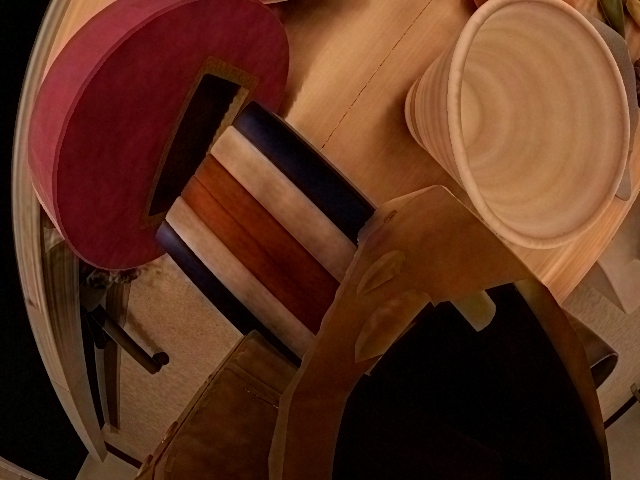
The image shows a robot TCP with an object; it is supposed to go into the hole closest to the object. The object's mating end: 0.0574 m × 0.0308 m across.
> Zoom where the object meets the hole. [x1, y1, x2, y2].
[30, 0, 410, 380]
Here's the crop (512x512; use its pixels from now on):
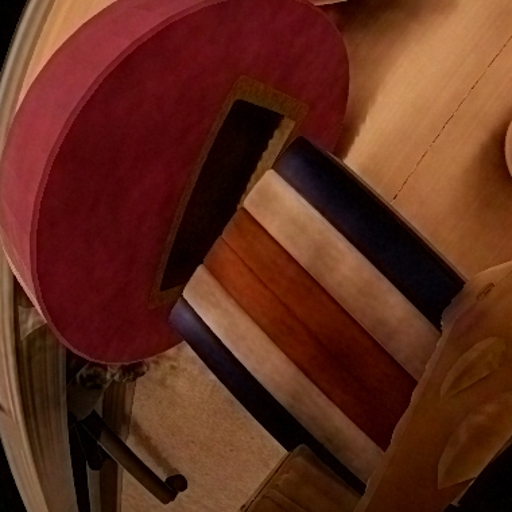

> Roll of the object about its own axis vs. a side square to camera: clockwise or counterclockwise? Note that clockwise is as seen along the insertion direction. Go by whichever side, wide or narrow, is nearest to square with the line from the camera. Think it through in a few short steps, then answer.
Across its leading end, its midline runs from [199, 308] to [322, 147]
Square to the camera, that would run from [178, 310] to [331, 162]
So it's rolled about 22° counterclockwise
=> counterclockwise

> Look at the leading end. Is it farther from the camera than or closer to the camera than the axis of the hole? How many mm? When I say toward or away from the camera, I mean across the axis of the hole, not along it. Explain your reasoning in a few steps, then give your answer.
Leading end at [252, 233], hole at [225, 200]
Gap along the axis ≈ 17.8 mm
Pushed straight in, it lands at [208, 201]
Its miss has a component of 13.3 px closer to the camera
Scale that way ≈ 1.83 px/mm
Offset = 13.3 / 1.83 = 7.3 mm
=> 7.3 mm closer

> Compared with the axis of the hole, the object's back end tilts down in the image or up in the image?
down

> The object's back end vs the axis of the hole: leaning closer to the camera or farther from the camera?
farther

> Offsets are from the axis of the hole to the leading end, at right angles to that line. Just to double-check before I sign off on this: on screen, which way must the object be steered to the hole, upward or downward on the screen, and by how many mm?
Upward, 3.1 mm

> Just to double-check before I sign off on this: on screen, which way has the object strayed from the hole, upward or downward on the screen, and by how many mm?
Downward, 3.1 mm

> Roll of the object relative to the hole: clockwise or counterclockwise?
clockwise

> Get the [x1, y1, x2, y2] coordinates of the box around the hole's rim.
[158, 97, 297, 292]

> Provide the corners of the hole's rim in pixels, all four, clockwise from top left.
[235, 97], [297, 120], [222, 271], [158, 292]

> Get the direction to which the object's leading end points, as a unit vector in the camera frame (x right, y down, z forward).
[-0.70, -0.71, -0.01]
